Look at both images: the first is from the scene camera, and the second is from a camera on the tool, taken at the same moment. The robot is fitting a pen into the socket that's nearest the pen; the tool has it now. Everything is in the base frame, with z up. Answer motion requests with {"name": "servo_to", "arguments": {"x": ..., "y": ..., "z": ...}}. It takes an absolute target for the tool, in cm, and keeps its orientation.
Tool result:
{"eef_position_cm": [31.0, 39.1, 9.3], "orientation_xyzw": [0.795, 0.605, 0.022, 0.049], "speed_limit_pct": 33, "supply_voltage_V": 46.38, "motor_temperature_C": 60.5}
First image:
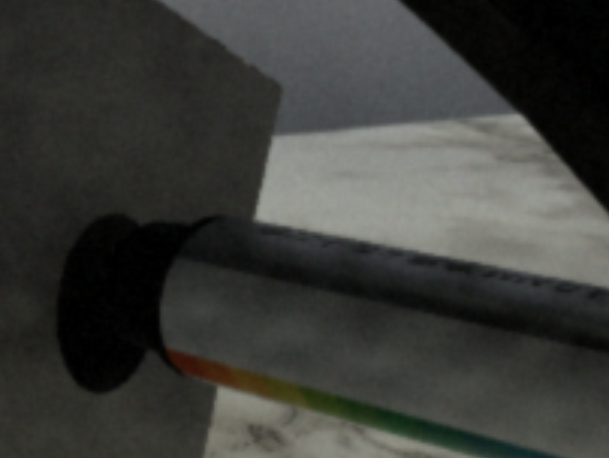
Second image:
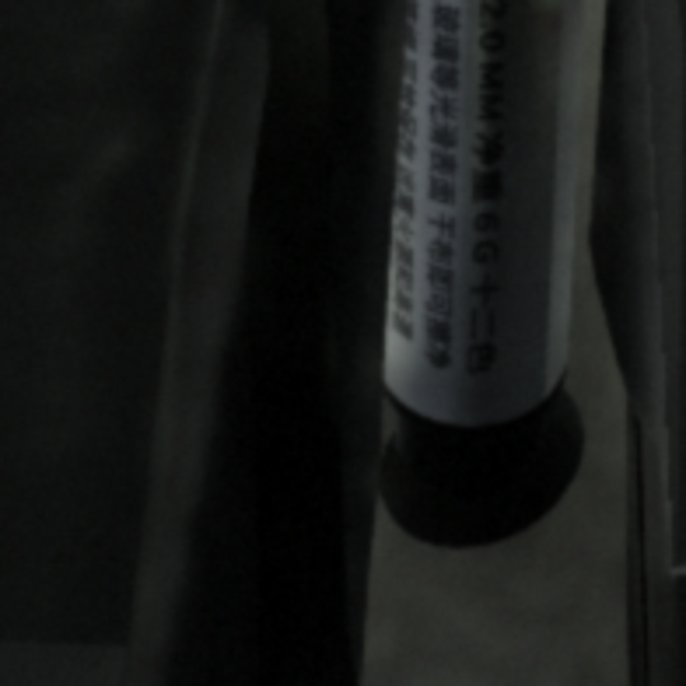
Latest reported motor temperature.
60.5 C
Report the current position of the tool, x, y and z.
[31.0, 39.1, 9.3]
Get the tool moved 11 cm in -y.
{"name": "servo_to", "arguments": {"x": 31.0, "y": 28.1, "z": 9.3}}
